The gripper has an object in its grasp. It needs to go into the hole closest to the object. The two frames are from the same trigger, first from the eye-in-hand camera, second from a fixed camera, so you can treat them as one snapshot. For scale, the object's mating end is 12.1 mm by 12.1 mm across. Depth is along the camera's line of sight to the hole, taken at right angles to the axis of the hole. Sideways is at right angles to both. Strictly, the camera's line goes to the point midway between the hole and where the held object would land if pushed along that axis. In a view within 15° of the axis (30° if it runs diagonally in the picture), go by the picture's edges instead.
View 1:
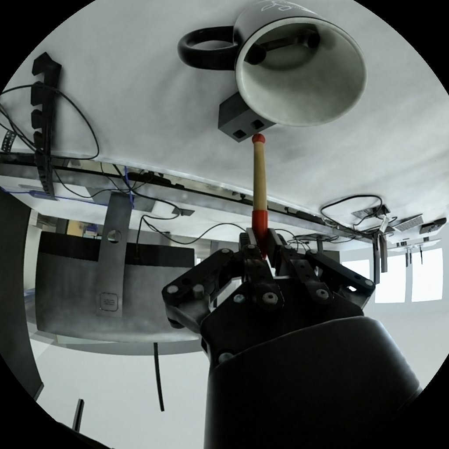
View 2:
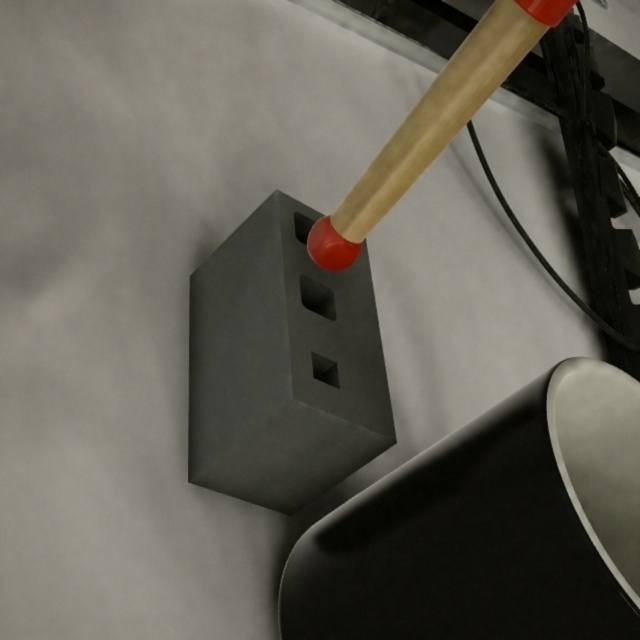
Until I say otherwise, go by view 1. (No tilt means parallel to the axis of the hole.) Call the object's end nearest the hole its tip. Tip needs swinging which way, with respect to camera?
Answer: Away from the camera.
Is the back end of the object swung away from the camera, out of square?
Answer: Yes
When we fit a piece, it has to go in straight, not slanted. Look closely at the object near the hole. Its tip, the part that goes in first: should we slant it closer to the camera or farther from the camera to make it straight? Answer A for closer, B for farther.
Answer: B
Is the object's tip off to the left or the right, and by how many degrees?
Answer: The right, 2°
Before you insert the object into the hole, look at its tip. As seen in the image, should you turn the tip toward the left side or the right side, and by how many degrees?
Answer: The left side, 2 degrees
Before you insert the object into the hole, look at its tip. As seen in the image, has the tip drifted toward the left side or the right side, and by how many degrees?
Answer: The right side, 2 degrees
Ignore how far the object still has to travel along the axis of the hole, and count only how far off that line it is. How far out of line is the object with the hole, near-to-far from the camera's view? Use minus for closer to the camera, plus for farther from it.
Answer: +8 mm
